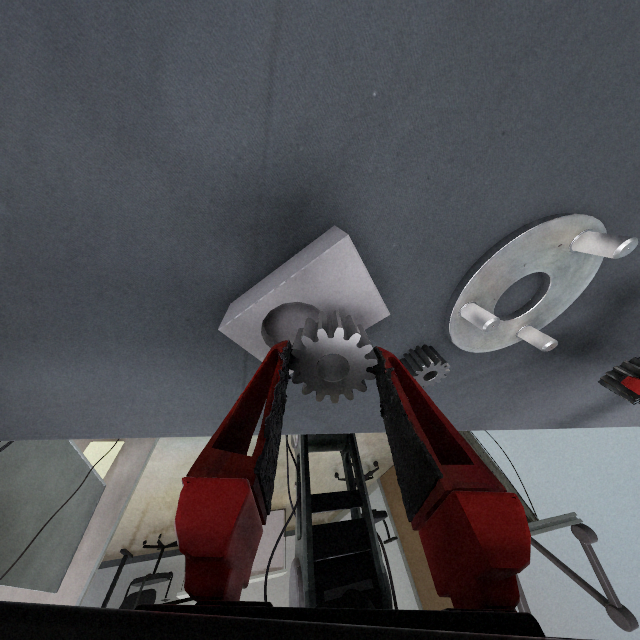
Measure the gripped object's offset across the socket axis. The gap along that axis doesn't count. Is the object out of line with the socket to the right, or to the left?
right
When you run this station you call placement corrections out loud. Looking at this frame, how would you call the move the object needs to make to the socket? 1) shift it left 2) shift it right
1
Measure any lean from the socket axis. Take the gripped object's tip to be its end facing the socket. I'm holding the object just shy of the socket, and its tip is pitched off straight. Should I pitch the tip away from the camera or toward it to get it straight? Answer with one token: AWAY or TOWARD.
TOWARD
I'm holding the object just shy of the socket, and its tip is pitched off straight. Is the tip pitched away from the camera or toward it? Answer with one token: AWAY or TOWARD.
AWAY
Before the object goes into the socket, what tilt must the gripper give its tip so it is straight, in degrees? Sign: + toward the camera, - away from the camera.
+16°
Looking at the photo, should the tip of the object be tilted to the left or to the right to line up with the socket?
To the left.
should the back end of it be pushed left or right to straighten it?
right
